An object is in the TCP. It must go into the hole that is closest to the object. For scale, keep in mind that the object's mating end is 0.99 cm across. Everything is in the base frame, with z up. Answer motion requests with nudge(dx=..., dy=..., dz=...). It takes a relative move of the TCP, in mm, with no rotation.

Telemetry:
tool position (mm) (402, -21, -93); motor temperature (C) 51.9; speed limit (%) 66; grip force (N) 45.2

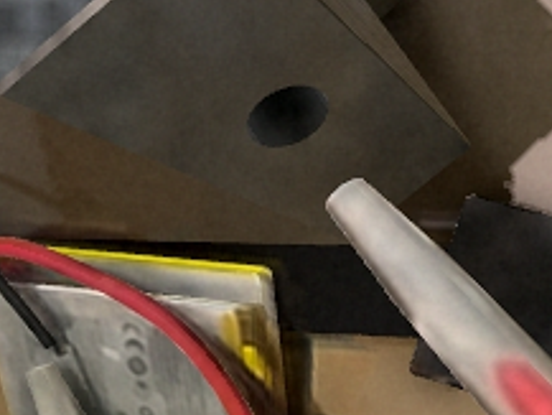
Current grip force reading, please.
45.2 N
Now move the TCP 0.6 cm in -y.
nudge(dx=0, dy=-6, dz=0)
